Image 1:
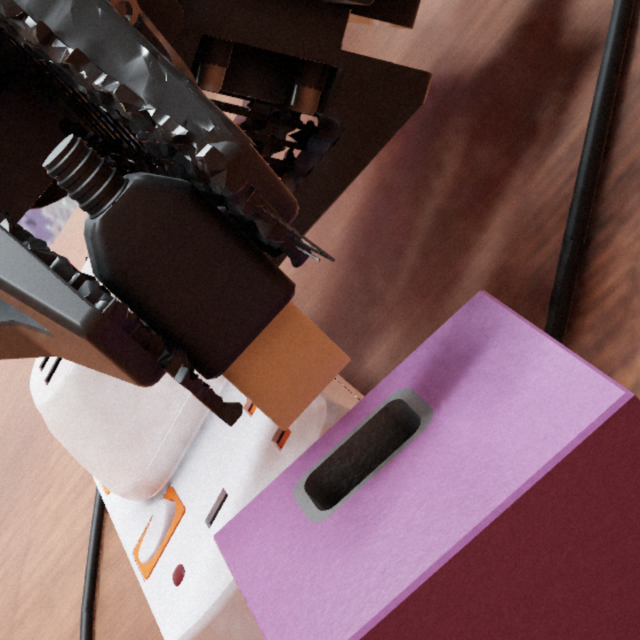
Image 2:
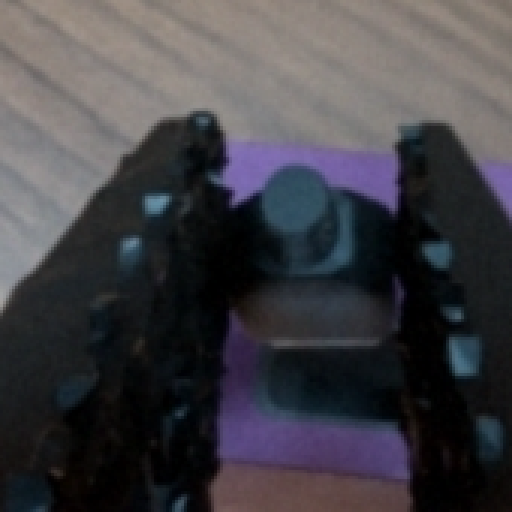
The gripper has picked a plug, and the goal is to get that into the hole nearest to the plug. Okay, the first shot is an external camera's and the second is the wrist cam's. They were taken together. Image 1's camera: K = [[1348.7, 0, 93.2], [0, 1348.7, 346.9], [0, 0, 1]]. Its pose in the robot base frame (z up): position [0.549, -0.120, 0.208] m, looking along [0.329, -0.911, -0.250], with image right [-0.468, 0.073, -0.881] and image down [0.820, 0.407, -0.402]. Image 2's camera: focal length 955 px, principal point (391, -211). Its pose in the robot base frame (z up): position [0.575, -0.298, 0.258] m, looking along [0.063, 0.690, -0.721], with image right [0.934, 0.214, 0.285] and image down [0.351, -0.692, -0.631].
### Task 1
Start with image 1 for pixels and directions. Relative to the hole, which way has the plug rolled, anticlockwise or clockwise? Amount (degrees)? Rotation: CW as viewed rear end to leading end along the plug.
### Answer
Anticlockwise, 7°

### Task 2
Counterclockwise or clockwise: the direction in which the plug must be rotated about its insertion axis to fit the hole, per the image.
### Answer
clockwise

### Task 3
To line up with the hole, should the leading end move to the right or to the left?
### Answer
Left

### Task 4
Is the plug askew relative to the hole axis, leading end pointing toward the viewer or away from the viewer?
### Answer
Toward

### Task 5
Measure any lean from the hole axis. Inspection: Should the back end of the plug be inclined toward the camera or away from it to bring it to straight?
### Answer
The back end should be inclined 5° toward the camera.

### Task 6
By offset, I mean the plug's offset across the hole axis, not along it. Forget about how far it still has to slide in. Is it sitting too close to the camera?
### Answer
Yes

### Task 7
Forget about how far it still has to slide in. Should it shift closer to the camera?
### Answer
No

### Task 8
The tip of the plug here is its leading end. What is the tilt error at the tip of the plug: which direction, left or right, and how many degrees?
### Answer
Right, 2°
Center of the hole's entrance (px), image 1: (361, 454)
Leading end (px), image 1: (311, 391)
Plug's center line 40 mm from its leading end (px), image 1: (78, 169)
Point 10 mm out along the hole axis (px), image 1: (312, 404)
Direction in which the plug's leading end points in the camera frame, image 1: [0.71, 0.65, 0.27]
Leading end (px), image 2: (327, 323)
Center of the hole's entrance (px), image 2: (343, 369)
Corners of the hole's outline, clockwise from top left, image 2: (279, 317), (418, 332), (411, 424), (264, 407)
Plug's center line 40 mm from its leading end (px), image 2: (297, 210)
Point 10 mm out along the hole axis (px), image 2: (336, 343)
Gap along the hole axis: 12 mm
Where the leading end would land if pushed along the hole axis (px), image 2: (335, 355)
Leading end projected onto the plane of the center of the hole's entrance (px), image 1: (371, 451)

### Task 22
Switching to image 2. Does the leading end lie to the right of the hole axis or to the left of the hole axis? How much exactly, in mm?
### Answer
Left, 1 mm
